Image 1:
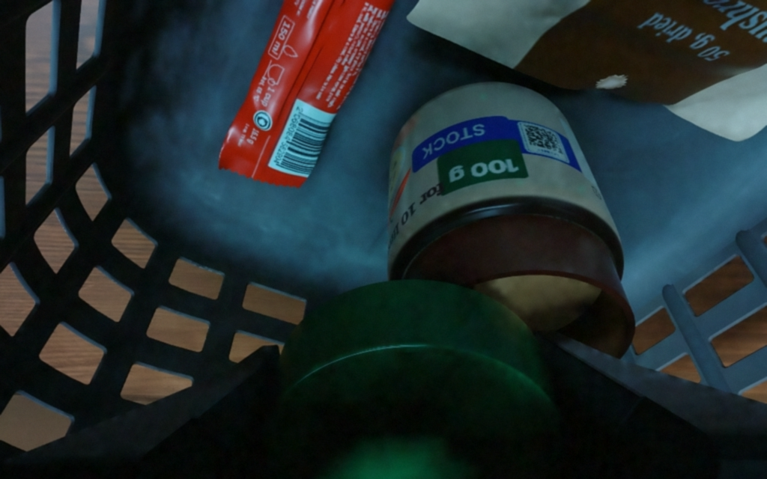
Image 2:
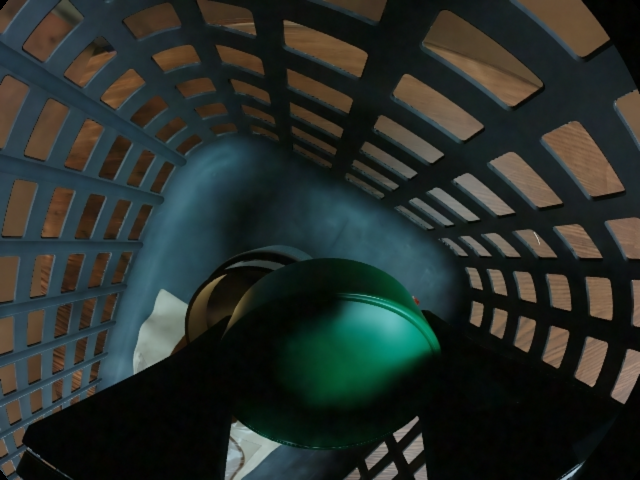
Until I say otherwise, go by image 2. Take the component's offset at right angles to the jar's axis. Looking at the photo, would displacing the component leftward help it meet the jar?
Yes
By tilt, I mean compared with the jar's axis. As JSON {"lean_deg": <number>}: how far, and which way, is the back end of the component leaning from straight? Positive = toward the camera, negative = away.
{"lean_deg": -13}
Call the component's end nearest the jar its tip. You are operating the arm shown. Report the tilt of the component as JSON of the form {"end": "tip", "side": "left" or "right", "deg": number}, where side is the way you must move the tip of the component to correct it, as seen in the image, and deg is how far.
{"end": "tip", "side": "right", "deg": 3}
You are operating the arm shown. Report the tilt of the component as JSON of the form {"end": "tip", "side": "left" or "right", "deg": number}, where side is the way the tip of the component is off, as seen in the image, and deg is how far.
{"end": "tip", "side": "left", "deg": 3}
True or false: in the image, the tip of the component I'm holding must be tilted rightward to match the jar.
True
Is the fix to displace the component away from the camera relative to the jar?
Yes
